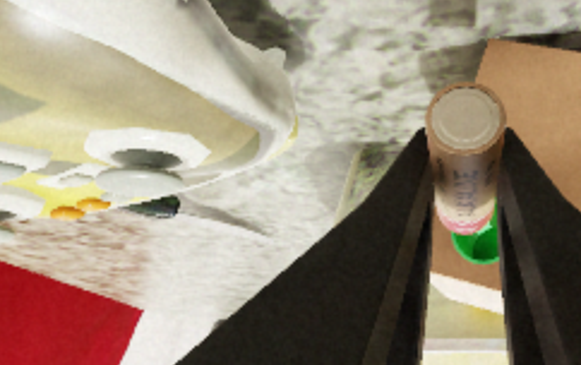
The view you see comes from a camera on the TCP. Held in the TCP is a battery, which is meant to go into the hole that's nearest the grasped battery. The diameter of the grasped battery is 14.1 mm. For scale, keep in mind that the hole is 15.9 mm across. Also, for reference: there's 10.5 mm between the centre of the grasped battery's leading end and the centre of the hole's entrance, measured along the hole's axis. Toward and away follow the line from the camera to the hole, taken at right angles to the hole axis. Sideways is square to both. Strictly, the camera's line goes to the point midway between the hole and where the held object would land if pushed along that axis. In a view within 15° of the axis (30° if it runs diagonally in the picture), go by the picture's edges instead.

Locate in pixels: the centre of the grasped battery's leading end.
(465, 206)
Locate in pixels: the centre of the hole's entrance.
(484, 227)
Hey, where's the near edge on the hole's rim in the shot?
(499, 255)
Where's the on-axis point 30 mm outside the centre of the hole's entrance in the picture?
(464, 189)
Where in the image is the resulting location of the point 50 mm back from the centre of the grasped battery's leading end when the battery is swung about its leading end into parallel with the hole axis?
(417, 119)
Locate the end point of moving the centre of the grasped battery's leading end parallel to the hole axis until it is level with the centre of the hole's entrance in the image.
(472, 218)
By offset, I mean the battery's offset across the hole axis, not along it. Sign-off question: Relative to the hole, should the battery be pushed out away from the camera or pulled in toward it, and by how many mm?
In toward the camera, 3.7 mm
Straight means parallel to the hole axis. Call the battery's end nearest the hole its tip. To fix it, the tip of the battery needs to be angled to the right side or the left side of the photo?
It needs to be angled to the right side.
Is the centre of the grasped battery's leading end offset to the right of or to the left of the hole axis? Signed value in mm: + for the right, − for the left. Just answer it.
-1.6
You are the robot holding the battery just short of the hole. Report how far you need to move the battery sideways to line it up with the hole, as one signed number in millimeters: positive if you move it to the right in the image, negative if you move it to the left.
+1.6 mm
